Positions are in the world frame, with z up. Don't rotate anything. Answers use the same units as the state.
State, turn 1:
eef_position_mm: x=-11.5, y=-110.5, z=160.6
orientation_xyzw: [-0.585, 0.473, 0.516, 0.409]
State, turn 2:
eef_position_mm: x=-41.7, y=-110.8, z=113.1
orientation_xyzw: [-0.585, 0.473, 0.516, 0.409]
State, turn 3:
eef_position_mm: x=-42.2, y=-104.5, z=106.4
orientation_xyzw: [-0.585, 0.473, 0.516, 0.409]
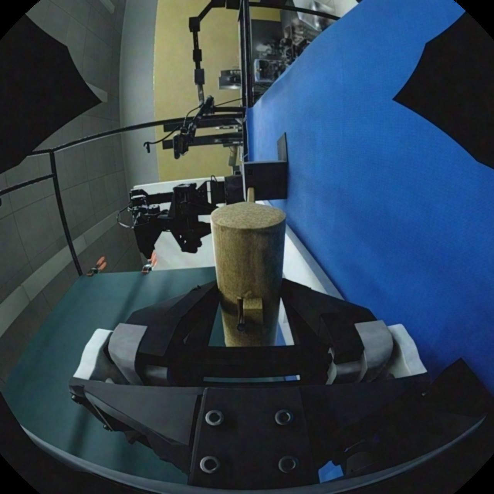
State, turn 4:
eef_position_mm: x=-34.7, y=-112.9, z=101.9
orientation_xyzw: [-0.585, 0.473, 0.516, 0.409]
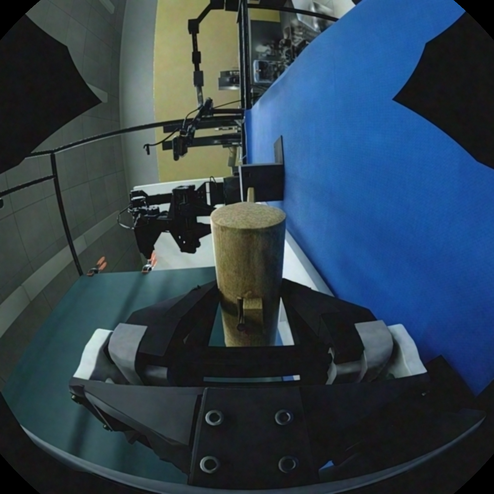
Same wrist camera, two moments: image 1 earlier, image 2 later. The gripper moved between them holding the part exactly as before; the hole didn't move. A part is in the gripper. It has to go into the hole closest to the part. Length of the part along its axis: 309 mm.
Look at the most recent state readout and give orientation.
[-0.585, 0.473, 0.516, 0.409]
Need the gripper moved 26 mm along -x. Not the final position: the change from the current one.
x=-26.0, y=0.0, z=0.0
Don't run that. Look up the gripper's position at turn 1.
x=-11.5, y=-110.5, z=160.6
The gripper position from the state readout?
x=-34.7, y=-112.9, z=101.9
